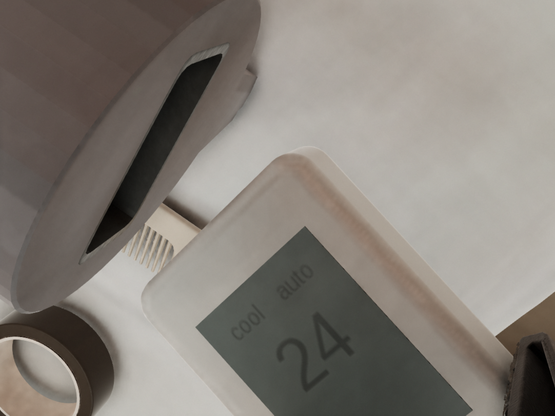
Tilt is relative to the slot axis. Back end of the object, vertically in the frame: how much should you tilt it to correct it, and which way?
13°, up
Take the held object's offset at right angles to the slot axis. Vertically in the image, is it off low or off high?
Low
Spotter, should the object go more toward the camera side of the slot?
No
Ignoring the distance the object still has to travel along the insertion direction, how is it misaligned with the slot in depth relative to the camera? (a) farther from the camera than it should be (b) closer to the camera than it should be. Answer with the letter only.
b
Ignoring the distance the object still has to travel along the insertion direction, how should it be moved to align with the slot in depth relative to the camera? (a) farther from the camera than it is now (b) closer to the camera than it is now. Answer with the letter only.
a
